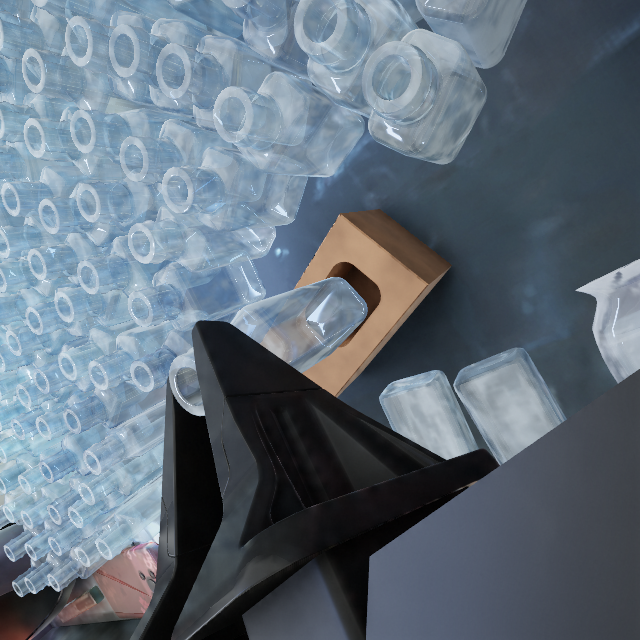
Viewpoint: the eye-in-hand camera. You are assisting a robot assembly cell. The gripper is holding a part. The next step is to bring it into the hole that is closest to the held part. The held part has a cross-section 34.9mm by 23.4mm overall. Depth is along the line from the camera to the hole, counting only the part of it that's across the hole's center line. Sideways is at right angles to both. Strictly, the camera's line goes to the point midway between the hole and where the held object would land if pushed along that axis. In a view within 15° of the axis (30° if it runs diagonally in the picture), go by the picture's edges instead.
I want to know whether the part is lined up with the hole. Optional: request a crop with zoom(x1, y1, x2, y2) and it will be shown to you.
zoom(150, 150, 430, 430)
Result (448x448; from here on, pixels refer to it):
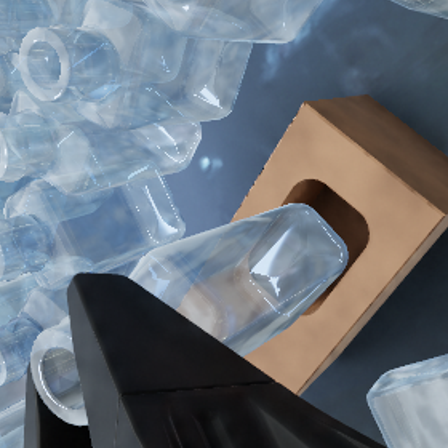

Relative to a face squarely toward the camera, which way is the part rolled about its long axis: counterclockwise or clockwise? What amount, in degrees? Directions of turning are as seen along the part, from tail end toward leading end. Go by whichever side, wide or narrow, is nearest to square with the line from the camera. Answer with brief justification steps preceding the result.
Across its leading end, its midline runs from (266, 235) to (320, 295)
Square to the camera, that would run from (274, 228) to (311, 301)
So it's rolled about 19° counterclockwise
=> Counterclockwise, 19°

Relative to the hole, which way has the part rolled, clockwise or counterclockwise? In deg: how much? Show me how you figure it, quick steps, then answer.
Across its leading end, its midline runs from (266, 235) to (320, 295)
Matched to the hole, that would run from (264, 238) to (322, 292)
So it's rolled about 6° clockwise
=> Clockwise, 6°

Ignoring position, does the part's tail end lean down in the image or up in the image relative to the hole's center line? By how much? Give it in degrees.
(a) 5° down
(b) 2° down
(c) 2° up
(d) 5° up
c

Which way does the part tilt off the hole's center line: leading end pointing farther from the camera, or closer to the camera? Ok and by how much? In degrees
Closer, 1°

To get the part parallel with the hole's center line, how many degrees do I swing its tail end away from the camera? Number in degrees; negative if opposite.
-1

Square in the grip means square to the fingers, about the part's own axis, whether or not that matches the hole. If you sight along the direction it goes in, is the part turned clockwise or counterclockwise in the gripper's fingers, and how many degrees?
Clockwise, 4 degrees

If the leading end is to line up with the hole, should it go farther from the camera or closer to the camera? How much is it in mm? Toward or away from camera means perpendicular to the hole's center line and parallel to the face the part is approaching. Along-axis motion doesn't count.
Closer, 4.4 mm
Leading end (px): (292, 265)
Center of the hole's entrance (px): (305, 249)
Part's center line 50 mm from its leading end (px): (179, 321)
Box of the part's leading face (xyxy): [241, 202, 350, 323]
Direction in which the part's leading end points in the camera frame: [0.51, -0.25, 0.83]
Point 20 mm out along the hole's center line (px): (271, 269)
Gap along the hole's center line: 2.7 mm
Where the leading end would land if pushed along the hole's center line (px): (297, 262)
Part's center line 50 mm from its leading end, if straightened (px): (188, 328)
